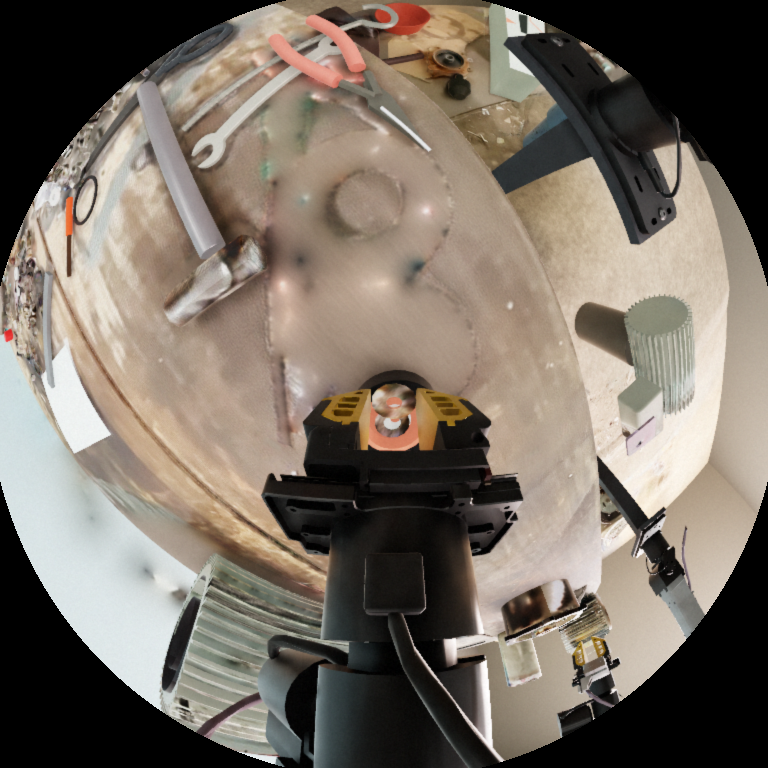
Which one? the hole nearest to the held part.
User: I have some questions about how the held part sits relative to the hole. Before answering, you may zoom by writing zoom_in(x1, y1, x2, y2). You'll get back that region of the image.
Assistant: zoom_in(290, 320, 460, 490)
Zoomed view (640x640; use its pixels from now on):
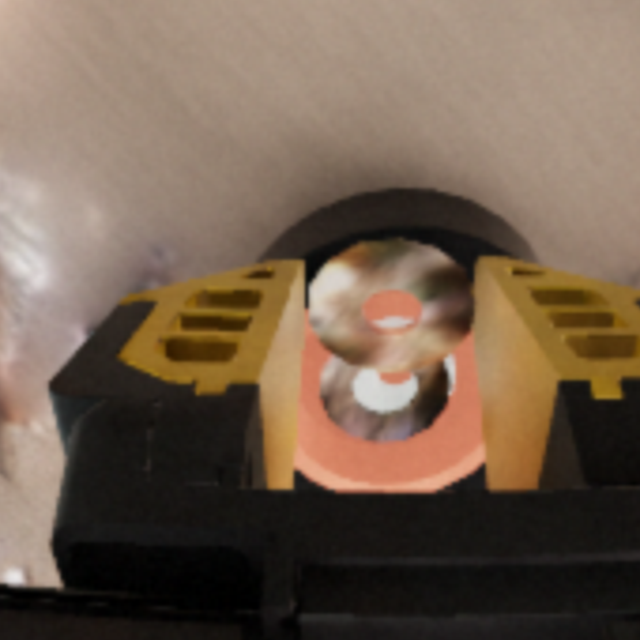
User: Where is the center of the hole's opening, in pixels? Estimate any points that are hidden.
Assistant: (394, 394)
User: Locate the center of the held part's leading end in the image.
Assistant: (391, 304)
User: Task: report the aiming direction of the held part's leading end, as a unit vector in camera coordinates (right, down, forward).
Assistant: [0.00, -0.60, 0.80]
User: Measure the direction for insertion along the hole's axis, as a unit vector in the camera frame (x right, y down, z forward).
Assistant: [-0.01, -0.41, 0.91]
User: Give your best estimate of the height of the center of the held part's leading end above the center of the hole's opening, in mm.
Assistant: 4 mm
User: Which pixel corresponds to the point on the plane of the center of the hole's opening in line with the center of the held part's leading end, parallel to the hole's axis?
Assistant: (390, 293)
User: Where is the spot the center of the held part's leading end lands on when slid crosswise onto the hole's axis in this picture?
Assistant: (395, 406)
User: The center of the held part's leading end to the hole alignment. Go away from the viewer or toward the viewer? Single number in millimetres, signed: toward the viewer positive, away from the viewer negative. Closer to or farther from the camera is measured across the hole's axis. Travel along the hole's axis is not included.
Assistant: -22
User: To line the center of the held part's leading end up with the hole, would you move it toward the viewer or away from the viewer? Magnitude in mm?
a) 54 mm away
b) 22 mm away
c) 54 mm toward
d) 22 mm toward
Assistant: b
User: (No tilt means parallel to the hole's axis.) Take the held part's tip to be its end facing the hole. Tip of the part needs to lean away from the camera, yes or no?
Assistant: Yes
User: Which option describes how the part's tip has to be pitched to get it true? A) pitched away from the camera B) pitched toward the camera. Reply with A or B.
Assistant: A
